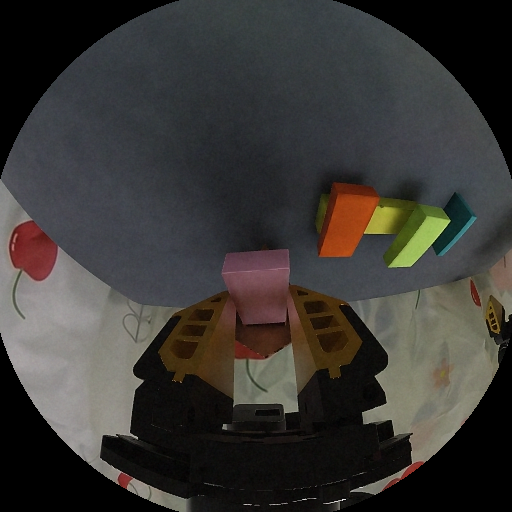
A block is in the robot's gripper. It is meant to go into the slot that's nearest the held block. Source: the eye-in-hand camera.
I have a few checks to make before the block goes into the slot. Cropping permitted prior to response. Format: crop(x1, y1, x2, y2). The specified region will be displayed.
crop(210, 240, 310, 340)
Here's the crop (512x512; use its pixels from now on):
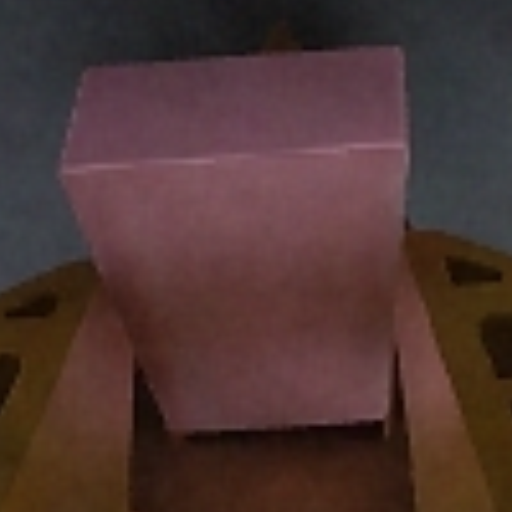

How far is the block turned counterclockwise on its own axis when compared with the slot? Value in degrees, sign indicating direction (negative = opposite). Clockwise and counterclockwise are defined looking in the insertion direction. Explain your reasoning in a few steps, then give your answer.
Across its leading end, its midline runs from [171, 396] to [387, 385]
Matched to the slot, that would run from [172, 392] to [388, 389]
So it's rolled about 2° counterclockwise
Answer: 2

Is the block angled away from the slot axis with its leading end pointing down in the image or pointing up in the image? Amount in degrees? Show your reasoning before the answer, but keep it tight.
Leading end at [279, 392]
50 mm back along its center line: [248, 185]
If it were straight, that would be at [257, 263]
The difference has a component of 82.1 px up in the image
At about 9.42 px/mm, that's 82.1 / 9.42 = 8.7 mm
Its rear end leans asin(8.7 / 50) = 10° that way, so its leading end points down in the image
Answer: 10° down
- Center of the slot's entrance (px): [281, 396]
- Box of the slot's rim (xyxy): [167, 347, 395, 442]
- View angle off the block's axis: 24°

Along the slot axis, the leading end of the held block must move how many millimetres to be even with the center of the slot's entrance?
Can't tell exactly when looking along the axis: roughly 0 to 10 mm. A look from the side would help.
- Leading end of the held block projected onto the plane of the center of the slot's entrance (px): [279, 394]
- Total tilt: 10°
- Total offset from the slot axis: 0.3 mm
